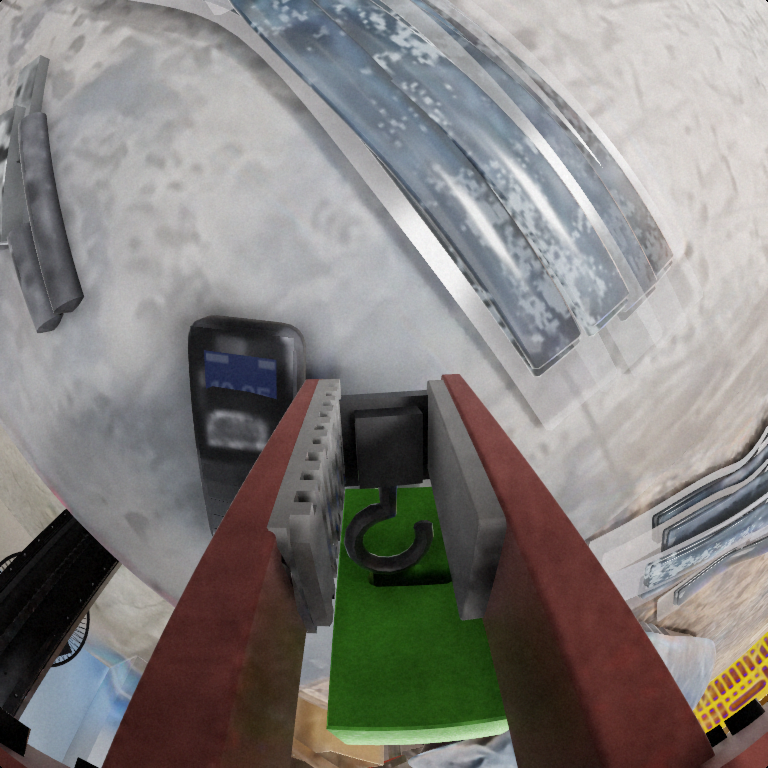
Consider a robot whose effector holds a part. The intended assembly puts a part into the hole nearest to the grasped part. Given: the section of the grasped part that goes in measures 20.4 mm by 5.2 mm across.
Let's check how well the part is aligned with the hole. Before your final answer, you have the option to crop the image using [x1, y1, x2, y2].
[230, 370, 550, 690]
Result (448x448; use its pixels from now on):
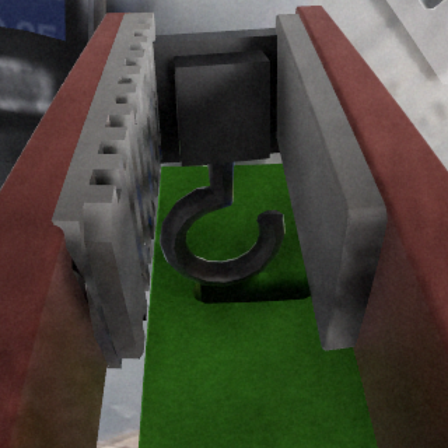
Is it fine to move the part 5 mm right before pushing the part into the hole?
No. Tilt the part's rear end 17° closer to the camera, pivoting on its leading end. Turn it 7° clockwise, as seen from its rear end. Then make that move, and guide it straight in.
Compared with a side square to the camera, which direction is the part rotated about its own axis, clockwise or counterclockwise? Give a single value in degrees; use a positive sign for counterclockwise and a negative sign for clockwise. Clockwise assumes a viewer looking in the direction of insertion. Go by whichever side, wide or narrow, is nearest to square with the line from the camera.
+7
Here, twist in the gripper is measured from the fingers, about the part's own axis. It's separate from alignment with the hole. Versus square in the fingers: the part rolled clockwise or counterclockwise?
counterclockwise
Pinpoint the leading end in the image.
(224, 283)
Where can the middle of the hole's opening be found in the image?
(253, 287)
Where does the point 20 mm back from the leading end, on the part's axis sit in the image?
(221, 185)
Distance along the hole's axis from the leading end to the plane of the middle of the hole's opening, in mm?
2 mm
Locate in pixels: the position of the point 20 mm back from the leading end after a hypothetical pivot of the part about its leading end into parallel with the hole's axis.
(223, 210)
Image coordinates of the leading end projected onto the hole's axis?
(254, 282)
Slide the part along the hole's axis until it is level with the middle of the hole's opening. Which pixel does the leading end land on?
(224, 288)
